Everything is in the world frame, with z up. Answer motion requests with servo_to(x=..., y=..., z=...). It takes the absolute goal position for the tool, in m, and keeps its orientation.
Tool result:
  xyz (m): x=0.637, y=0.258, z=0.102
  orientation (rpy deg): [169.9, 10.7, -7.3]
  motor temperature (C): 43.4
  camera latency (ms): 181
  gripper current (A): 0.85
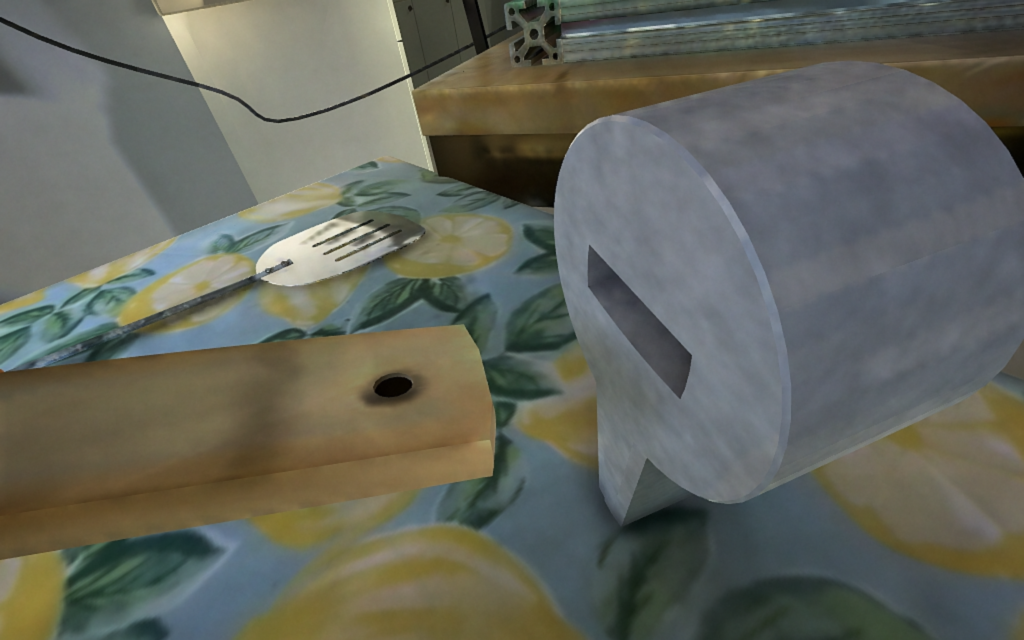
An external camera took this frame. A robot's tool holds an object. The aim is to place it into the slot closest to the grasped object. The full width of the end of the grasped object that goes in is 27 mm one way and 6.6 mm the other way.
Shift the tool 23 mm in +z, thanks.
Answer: servo_to(x=0.637, y=0.258, z=0.125)
